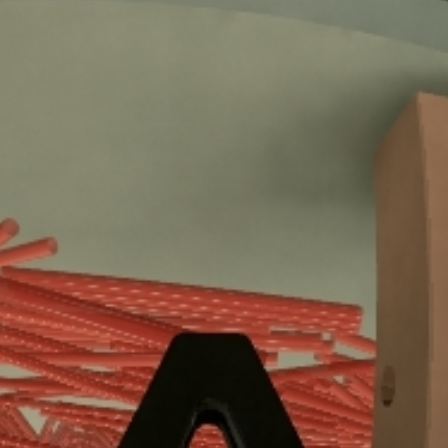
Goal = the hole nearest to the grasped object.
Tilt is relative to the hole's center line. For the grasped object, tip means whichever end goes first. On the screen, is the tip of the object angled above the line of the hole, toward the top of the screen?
No
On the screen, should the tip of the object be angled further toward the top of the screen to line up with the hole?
Yes
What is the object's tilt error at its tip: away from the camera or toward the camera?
The tip is off by 5° toward the camera.
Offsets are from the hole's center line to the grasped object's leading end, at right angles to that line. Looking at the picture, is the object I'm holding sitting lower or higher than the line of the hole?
higher
